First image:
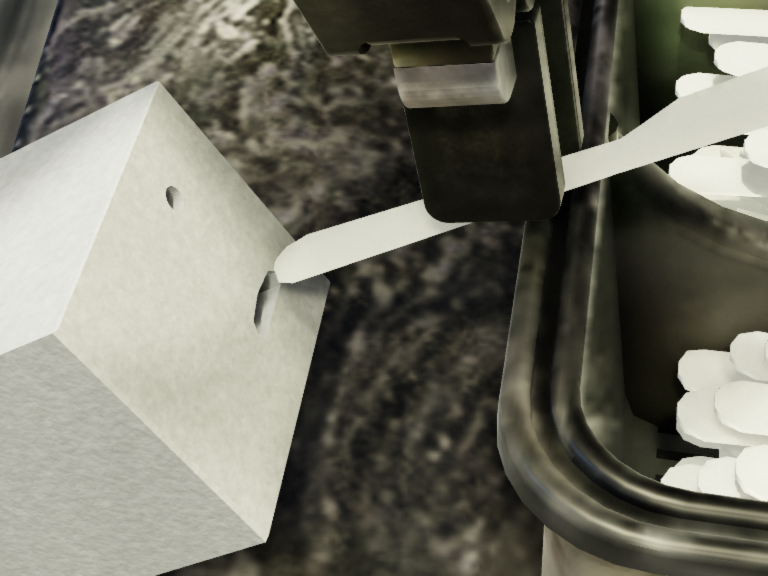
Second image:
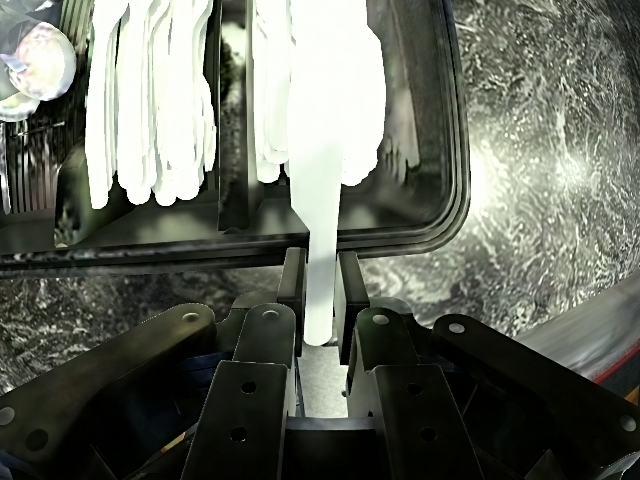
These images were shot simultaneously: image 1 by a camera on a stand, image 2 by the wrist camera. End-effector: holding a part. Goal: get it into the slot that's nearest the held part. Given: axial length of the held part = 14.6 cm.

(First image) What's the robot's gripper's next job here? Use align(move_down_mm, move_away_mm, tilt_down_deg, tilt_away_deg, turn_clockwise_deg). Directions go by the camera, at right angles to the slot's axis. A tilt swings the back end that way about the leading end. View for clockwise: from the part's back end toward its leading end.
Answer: align(5.2, -7.1, -3, -2, 0)
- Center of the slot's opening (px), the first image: x=266, y=300
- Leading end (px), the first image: x=276, y=266
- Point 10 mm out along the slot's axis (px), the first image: x=310, y=283
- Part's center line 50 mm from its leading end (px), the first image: x=521, y=182
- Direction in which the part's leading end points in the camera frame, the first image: [-0.86, 0.28, 0.43]
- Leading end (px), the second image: x=317, y=344
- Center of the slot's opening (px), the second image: x=335, y=342
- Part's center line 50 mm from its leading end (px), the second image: x=318, y=270
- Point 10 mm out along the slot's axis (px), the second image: x=337, y=331
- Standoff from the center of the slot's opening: 0.4 mm
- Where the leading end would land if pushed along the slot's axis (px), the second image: x=317, y=344
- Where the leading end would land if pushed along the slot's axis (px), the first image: x=274, y=266
